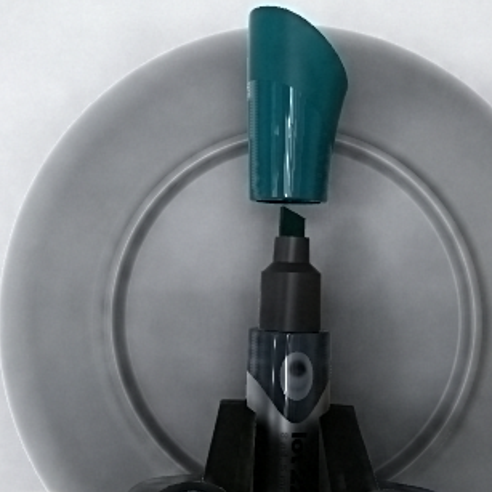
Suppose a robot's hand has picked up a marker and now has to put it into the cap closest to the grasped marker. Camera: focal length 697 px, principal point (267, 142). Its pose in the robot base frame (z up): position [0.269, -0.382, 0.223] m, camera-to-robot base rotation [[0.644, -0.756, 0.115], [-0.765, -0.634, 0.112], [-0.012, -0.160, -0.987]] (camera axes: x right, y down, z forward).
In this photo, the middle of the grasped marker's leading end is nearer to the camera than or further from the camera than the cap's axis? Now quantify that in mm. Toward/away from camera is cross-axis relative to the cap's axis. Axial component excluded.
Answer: Unclear from this view: somewhere between 20.0 mm nearer and 2.0 mm further. I'd look again from closer, or from another side.
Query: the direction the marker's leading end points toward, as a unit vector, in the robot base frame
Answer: [0.79, 0.62, -0.03]
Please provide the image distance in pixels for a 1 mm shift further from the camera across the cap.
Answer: 0.3
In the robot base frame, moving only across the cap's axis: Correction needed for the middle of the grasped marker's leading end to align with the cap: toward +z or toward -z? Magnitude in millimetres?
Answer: Hard to tell from this view: somewhere between 7.0 mm -z and 15.0 mm +z. A closer look or another angle would help.
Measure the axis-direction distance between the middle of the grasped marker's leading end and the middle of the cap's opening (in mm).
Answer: 1.2
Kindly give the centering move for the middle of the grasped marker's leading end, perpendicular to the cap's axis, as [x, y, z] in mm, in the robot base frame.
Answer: [0.0, 0.1, -2.9]
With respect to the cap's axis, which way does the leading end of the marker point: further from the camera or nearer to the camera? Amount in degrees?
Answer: 2.6° further
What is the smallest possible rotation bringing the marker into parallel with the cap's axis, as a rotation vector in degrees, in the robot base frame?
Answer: [2, -2, 0]
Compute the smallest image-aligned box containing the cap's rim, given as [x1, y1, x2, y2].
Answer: [255, 199, 321, 204]
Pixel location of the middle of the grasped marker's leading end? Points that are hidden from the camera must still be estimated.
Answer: (288, 207)
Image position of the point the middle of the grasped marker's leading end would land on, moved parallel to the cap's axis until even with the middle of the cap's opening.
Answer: (288, 201)
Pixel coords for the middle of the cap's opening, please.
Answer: (288, 202)
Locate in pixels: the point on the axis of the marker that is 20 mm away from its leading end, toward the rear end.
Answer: (286, 307)
